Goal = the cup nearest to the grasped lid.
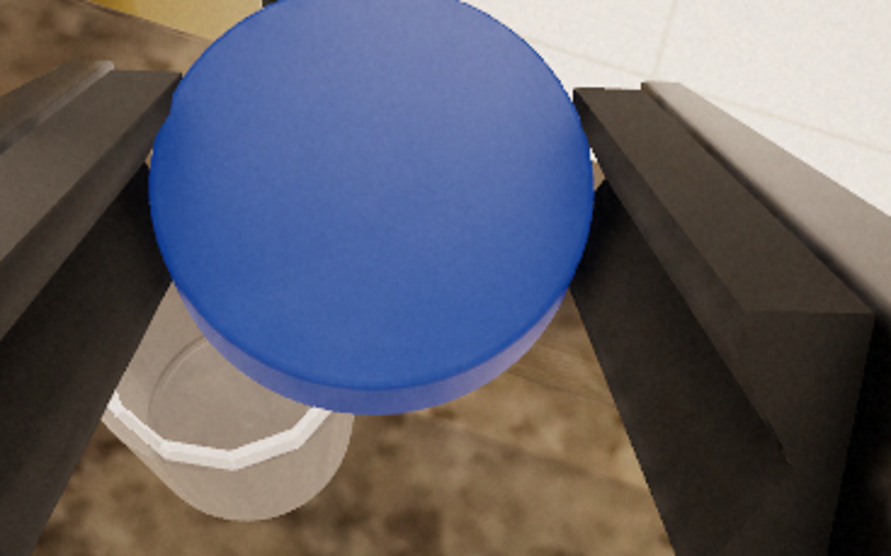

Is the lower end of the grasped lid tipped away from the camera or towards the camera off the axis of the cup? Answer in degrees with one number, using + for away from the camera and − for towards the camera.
1
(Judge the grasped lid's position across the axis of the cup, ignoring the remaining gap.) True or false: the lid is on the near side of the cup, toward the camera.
True
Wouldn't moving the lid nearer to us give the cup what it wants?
No
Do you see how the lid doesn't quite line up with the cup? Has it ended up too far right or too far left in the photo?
It's ended up too far right.
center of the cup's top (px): x=222, y=329
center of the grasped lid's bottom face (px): x=373, y=212
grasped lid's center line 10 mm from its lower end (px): x=373, y=173
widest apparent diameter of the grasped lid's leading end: 415 px
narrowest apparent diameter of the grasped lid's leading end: 381 px
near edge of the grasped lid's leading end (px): x=403, y=412
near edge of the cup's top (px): x=236, y=457
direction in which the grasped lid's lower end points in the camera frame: [-0.05, 0.30, 0.95]
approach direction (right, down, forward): [-0.07, 0.32, 0.94]
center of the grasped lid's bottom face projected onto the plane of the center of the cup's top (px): x=365, y=350
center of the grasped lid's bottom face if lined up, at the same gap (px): x=179, y=183
